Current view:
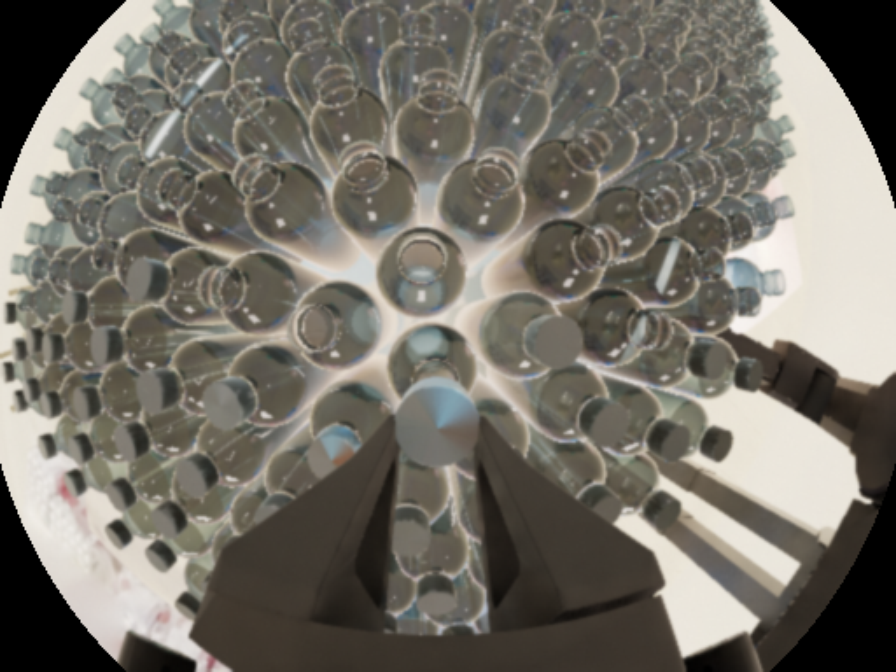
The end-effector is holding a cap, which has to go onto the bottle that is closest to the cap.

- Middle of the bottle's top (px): (436, 387)
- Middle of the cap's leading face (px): (437, 414)
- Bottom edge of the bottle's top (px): (437, 411)
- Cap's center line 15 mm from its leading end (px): (437, 426)
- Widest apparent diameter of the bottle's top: 49 px
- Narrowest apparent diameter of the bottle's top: 47 px
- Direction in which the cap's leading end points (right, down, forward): [-0.03, -0.04, 1.00]
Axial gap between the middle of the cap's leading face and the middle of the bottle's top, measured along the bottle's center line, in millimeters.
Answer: Unclear when looking along the axis: roughly 28 to 45 mm. A side view would settle it.
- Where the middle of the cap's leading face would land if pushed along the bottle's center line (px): (432, 389)
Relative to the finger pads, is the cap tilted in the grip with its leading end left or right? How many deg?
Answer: 0 degrees
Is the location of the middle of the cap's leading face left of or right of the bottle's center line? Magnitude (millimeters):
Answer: Left, 2.1 mm
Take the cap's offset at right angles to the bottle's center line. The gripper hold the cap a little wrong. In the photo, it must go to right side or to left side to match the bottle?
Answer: Right side
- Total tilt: 3 degrees
